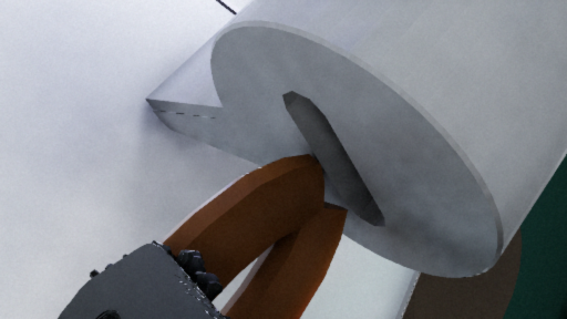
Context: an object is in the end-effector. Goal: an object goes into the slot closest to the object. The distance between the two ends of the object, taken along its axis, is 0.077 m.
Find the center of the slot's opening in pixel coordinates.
(336, 165)
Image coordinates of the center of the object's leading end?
(325, 181)
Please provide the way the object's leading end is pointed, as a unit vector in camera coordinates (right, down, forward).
[0.64, -0.68, 0.36]
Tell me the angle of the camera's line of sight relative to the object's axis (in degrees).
67.7
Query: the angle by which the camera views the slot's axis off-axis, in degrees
66.7
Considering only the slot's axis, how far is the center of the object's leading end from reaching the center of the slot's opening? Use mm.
0.5 mm
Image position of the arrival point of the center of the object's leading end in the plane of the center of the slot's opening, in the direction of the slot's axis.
(327, 179)
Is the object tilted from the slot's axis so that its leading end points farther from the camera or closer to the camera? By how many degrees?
1.1 degrees farther
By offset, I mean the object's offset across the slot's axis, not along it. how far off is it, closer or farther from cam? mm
farther, 9.1 mm
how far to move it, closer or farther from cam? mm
closer, 9.1 mm
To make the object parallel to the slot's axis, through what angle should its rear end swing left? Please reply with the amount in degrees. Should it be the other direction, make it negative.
-0.8
